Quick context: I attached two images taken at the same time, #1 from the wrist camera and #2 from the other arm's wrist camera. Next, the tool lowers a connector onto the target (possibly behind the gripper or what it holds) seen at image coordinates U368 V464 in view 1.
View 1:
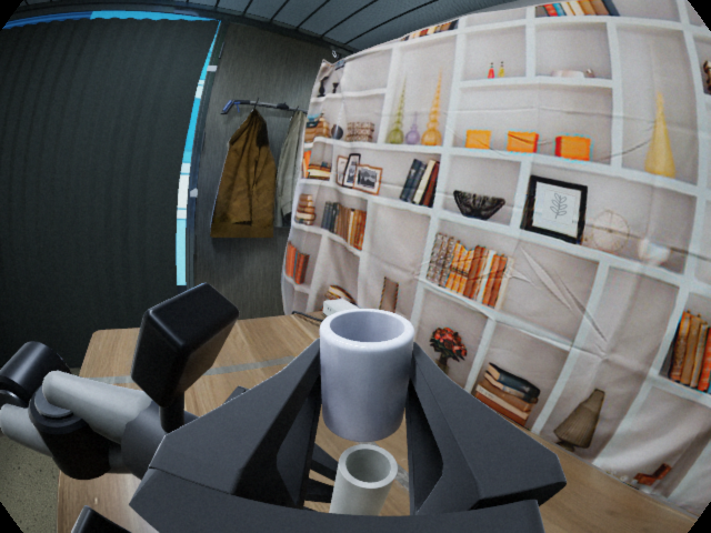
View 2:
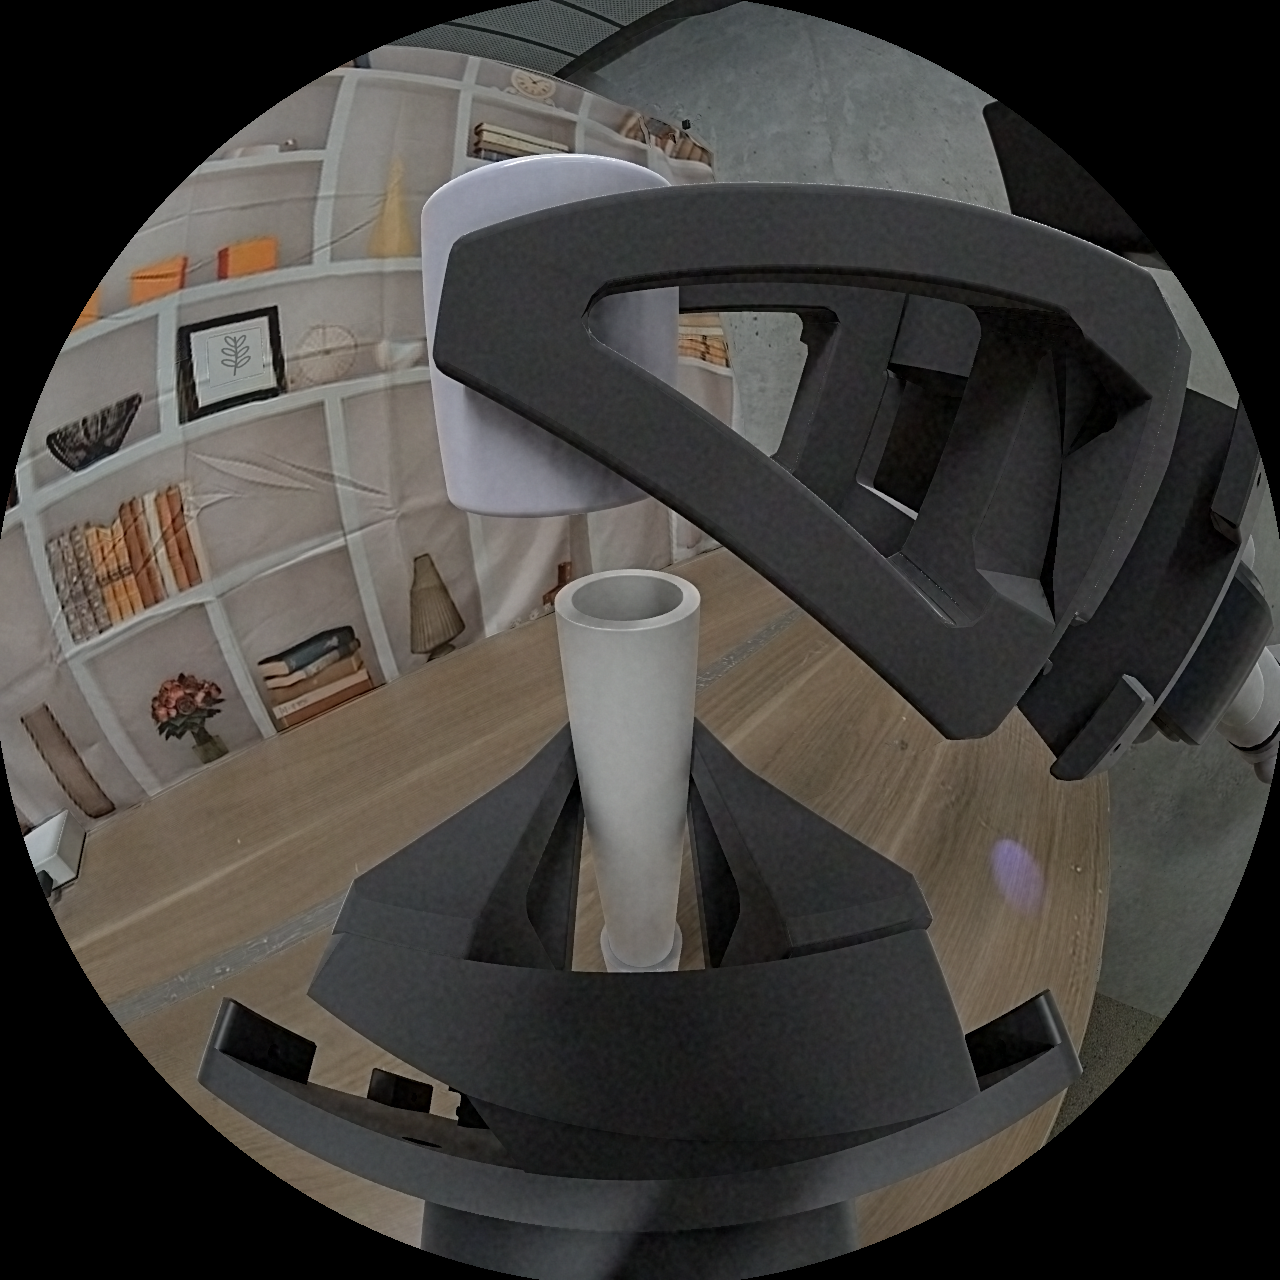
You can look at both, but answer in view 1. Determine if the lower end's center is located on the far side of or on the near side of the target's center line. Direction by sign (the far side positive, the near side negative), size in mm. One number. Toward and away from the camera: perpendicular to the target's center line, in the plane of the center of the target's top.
8.4
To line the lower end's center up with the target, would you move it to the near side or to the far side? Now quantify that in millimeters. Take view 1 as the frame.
8.4 mm to the near side
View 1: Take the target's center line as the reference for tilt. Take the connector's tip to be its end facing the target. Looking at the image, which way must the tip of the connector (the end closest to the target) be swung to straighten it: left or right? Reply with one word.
left
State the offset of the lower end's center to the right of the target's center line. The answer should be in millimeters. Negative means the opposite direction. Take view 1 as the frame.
-7.4
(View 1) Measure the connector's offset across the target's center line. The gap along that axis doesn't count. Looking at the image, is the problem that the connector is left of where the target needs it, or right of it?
It's left of it.
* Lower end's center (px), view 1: (362, 415)
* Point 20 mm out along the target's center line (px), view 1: (376, 435)
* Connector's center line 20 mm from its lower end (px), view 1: (364, 376)
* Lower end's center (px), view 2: (561, 480)
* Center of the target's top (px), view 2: (627, 594)
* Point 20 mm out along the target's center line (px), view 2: (623, 482)
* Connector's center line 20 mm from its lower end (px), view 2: (553, 345)
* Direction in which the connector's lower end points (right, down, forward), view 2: [0.01, 0.81, 0.59]
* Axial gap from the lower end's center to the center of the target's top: 21.9 mm
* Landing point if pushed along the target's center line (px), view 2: (573, 613)
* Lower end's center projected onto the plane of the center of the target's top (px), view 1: (355, 448)
